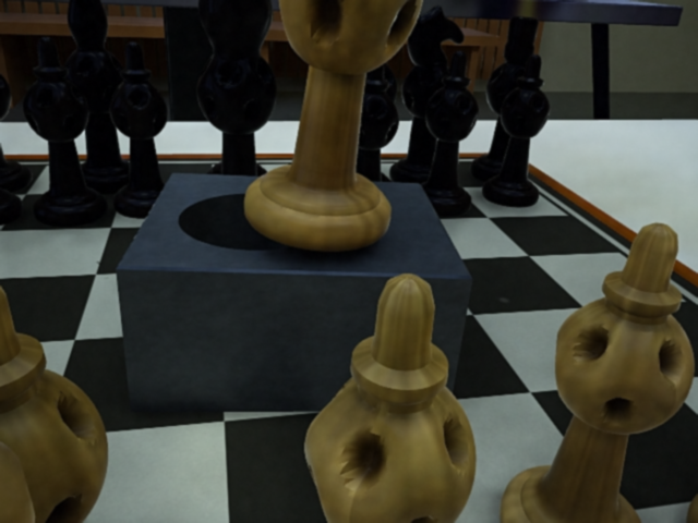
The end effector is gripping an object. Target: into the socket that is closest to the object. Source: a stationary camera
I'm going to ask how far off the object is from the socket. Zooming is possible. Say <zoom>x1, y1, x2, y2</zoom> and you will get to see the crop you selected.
<zoom>90, 0, 520, 430</zoom>
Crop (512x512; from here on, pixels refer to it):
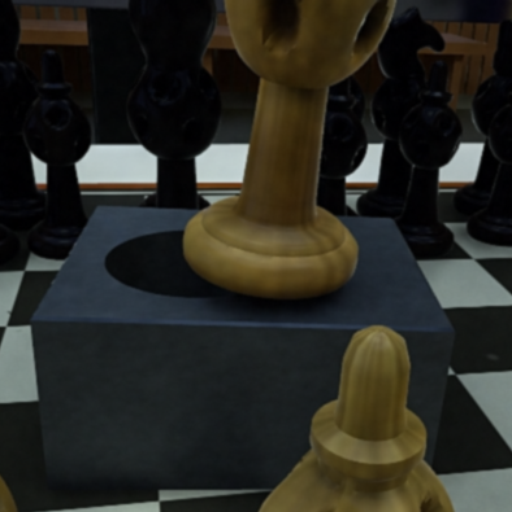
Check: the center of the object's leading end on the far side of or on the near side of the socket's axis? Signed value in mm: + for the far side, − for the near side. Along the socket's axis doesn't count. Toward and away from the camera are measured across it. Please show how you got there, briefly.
Lower end at x=269, y=260, socket at x=196, y=260
Gap along the axis ≈ 4.7 mm
Pushed straight in, it lands at x=268, y=281
Its miss has a component of 18.7 px to the near side
Scale that way ≈ 1.84 px/mm
Offset = 18.7 / 1.84 = 10.2 mm
Final answer: -10.2
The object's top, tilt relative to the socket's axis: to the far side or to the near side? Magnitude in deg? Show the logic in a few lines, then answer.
If it were straight, the object would be seen about 68° from end-on
It's seen about 66° from end-on
Its top leans 68 - 66 = 2° to the near side, so its lower end points to the far side
Final answer: near side, 2 deg
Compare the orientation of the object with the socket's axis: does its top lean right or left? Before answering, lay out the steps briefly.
Lower end at x=269, y=260
30 mm back along its center line: x=286, y=113
If it were straight, that would be at x=277, y=111
The difference has a component of 9.4 px right
At about 5.39 px/mm, that's 9.4 / 5.39 = 1.7 mm
Its top leans asin(1.7 / 30) = 3° that way, so its lower end points left
Final answer: right
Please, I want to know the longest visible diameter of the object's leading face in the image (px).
172 px
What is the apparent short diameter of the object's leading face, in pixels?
71 px
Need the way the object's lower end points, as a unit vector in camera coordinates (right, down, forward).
[-0.13, 0.87, 0.47]
